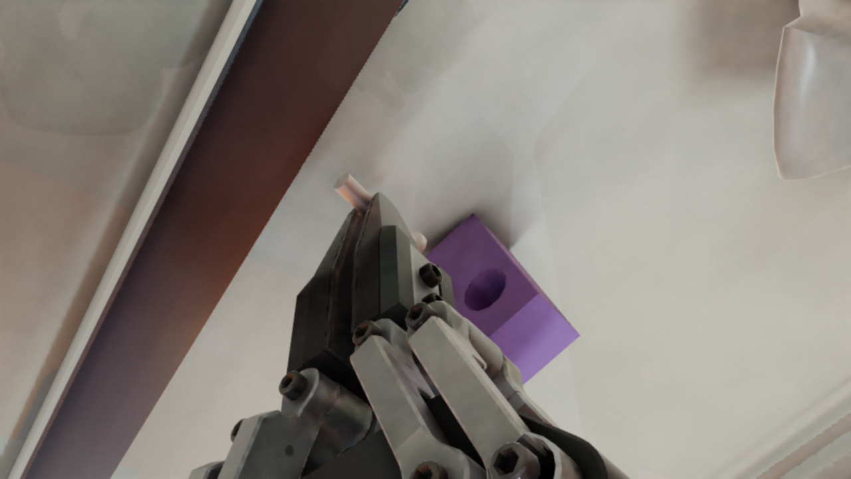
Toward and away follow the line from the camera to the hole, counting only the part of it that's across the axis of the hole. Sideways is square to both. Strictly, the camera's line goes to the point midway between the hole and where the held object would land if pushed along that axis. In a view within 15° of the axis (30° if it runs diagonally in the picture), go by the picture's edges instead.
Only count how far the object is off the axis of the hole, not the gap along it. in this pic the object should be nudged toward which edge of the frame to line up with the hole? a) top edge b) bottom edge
a

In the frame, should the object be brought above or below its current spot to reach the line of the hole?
Above

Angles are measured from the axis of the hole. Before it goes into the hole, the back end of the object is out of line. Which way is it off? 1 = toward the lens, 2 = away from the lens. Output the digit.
2

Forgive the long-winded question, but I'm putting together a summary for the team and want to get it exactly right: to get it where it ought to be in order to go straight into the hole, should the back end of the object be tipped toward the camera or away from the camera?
Toward
